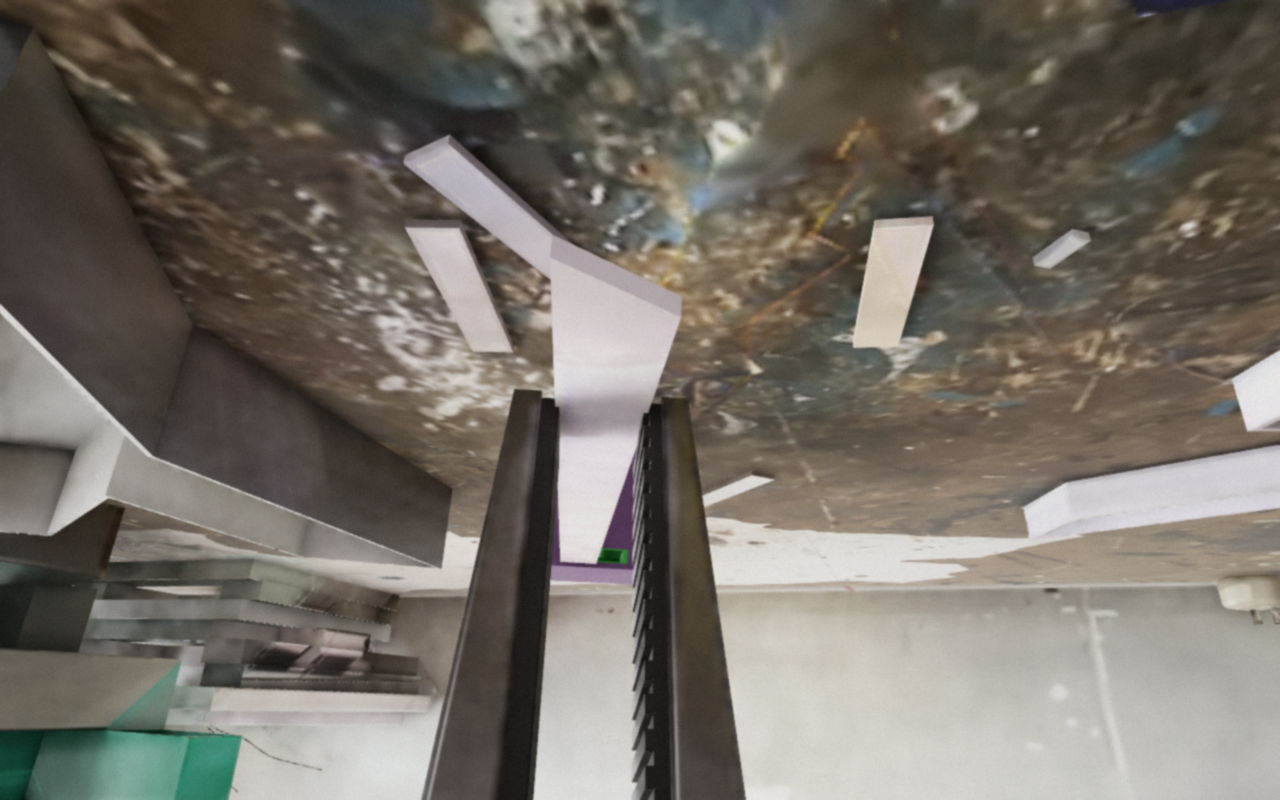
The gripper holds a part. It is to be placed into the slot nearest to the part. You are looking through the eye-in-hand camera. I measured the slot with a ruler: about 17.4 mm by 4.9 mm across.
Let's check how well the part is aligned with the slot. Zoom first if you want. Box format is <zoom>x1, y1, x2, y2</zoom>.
<zoom>500, 470, 650, 620</zoom>
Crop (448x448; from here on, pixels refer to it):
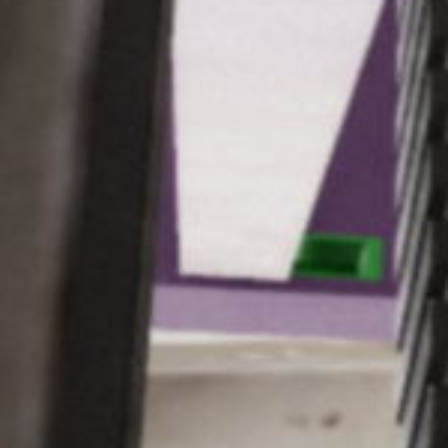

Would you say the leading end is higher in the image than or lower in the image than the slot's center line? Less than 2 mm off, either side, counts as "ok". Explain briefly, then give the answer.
Leading end at (234, 267), slot at (306, 255)
Gap along the axis ≈ 5.2 mm
Pushed straight in, it lands at (233, 273)
Its miss has a component of 19.7 px toward the bottom of the picture
Scale that way ≈ 6.96 px/mm
Offset = 19.7 / 6.96 = 2.8 mm
Answer: lower

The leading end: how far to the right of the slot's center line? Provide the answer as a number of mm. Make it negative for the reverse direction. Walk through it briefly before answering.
Leading end at (234, 267), slot at (306, 255)
Gap along the axis ≈ 5.2 mm
Pushed straight in, it lands at (233, 273)
Its miss has a component of 72.6 px to the left
Scale that way ≈ 6.92 px/mm
Offset = 72.6 / 6.92 = 10.5 mm
Answer: -10.5

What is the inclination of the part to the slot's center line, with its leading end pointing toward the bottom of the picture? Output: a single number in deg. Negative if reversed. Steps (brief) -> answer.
Leading end at (234, 267)
50 mm back along its center line: (242, 215)
If it were straight, that would be at (243, 194)
The difference has a component of 20.1 px toward the bottom of the picture
At about 8.25 px/mm, that's 20.1 / 8.25 = 2.4 mm
Its back end leans asin(2.4 / 50) = 3° that way, so its leading end points toward the top of the picture
Answer: -3

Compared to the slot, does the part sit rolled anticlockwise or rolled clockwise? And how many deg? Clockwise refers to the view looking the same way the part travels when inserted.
0°
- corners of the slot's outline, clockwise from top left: (248, 235), (367, 241), (365, 275), (246, 268)
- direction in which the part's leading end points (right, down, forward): [-0.10, 0.33, 0.94]
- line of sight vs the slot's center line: 11°
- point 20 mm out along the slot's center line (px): (314, 228)
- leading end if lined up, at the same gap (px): (308, 248)
